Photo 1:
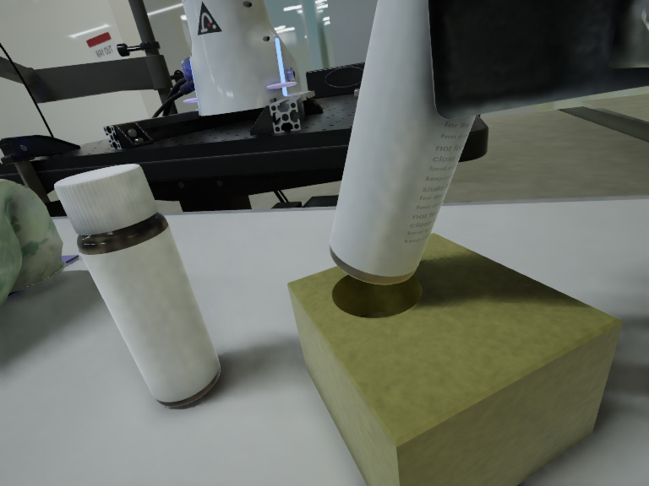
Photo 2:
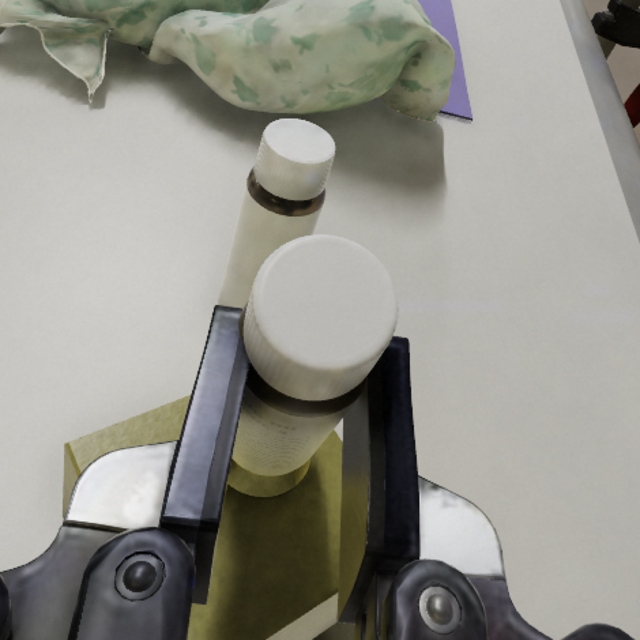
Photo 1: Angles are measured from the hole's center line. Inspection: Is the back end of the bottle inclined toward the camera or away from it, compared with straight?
The back end is inclined 6° toward the camera.
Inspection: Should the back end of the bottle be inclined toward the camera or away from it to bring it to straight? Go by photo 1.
The back end should be inclined 6° away from the camera.
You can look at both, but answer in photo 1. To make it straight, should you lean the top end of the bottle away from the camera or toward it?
away
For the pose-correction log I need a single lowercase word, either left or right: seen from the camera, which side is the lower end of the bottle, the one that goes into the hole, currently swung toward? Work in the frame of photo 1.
left
